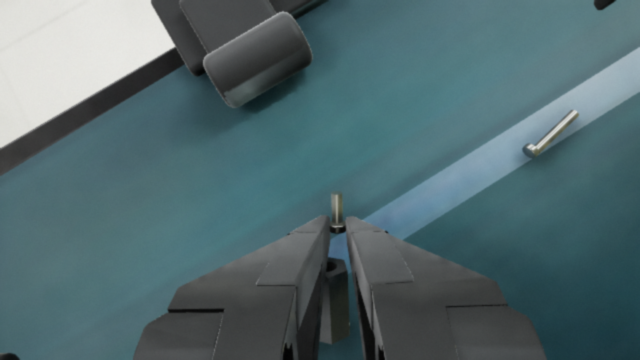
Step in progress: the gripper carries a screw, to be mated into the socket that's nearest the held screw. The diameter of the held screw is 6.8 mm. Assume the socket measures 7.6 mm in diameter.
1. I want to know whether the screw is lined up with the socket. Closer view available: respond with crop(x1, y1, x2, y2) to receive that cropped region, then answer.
crop(280, 150, 410, 280)
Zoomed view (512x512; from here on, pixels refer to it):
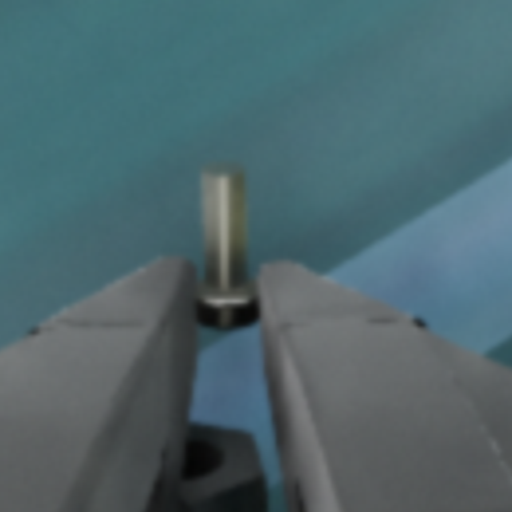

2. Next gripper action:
Shift the screw 4.8 mm to the left and 8.1 mm nearer to the camera. Then push it straight in.

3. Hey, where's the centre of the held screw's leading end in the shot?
(228, 316)

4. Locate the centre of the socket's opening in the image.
(182, 459)

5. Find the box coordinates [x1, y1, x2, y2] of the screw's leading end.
[192, 301, 265, 331]

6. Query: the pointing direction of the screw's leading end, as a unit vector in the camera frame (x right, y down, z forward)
[0.04, 0.95, 0.30]

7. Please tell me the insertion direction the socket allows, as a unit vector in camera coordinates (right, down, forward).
[0.05, 0.95, 0.30]

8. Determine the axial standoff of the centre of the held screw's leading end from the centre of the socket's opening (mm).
10.3

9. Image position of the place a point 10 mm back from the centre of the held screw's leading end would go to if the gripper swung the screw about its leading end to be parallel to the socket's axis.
(224, 215)
